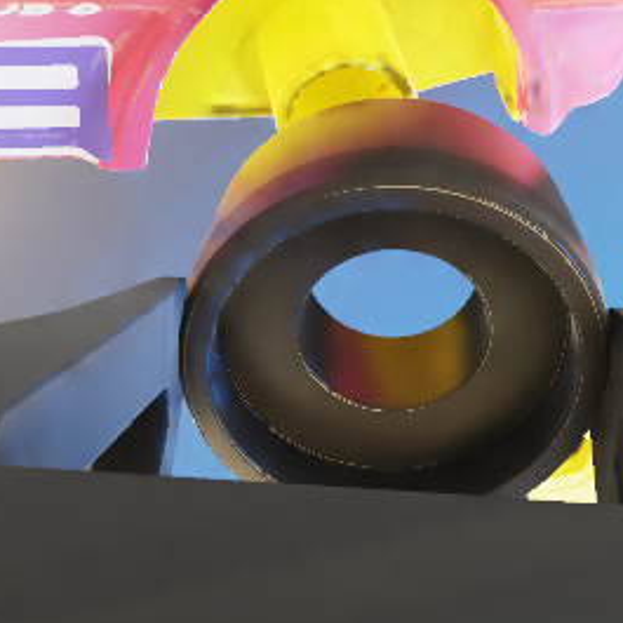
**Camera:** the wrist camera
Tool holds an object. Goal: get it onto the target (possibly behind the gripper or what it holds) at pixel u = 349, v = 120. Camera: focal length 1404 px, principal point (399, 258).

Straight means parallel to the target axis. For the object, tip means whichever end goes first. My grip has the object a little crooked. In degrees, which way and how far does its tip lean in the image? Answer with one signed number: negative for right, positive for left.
-8°
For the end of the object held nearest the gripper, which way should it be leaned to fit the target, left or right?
right
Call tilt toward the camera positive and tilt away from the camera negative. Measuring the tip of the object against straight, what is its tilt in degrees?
-10°
